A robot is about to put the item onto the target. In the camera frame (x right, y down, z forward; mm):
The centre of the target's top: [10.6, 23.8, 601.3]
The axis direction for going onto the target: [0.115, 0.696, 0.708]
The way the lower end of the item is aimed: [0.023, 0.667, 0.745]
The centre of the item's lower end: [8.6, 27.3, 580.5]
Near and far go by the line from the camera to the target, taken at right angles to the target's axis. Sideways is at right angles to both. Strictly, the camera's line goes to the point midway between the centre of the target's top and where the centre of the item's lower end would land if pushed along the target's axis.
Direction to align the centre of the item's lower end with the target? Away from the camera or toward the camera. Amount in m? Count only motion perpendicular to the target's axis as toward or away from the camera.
Away, 0.0170 m

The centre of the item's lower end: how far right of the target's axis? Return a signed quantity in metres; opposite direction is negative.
-0.0023

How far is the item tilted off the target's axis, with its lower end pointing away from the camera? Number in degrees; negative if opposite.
+3

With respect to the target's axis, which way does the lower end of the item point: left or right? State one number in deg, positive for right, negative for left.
-5
